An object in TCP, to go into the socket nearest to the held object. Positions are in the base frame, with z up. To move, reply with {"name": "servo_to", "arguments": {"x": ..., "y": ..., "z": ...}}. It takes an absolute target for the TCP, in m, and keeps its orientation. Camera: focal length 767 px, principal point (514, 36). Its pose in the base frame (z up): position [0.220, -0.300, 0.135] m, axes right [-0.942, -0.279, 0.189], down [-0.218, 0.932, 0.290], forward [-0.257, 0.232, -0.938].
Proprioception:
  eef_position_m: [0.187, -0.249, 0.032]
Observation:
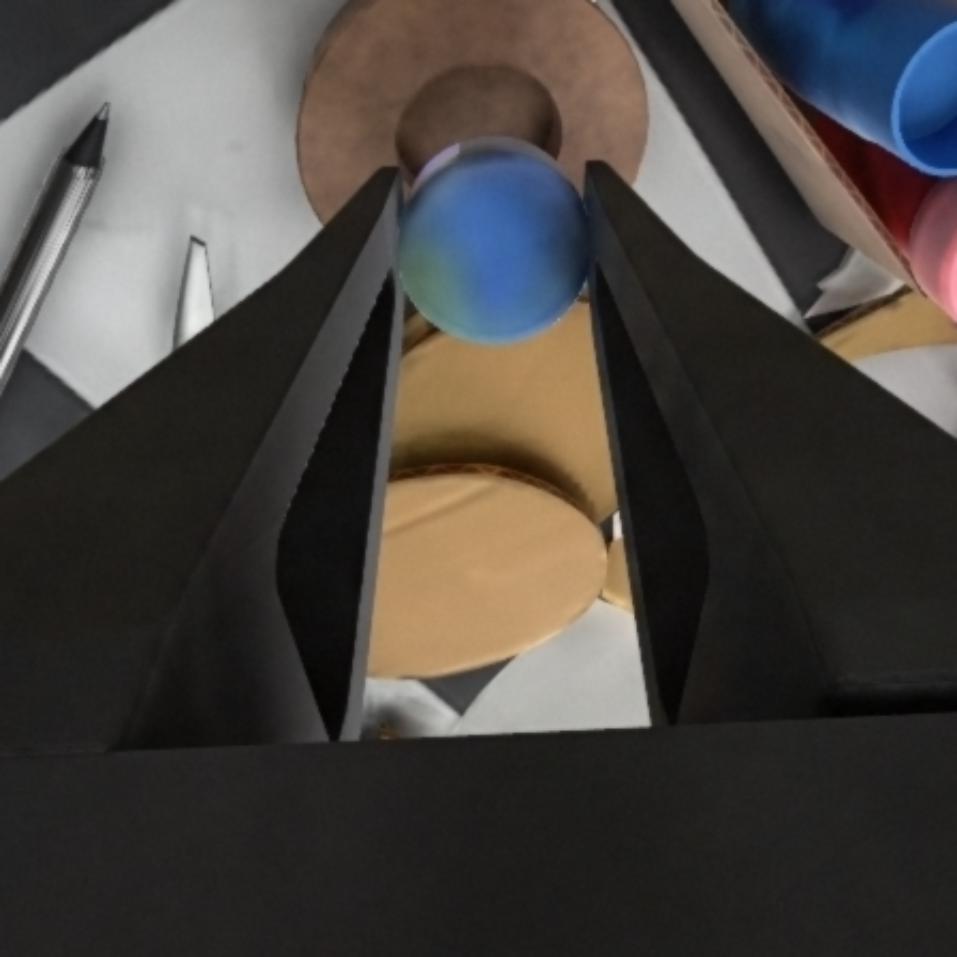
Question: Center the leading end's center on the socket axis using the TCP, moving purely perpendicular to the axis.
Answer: {"name": "servo_to", "arguments": {"x": 0.189, "y": -0.257, "z": 0.032}}
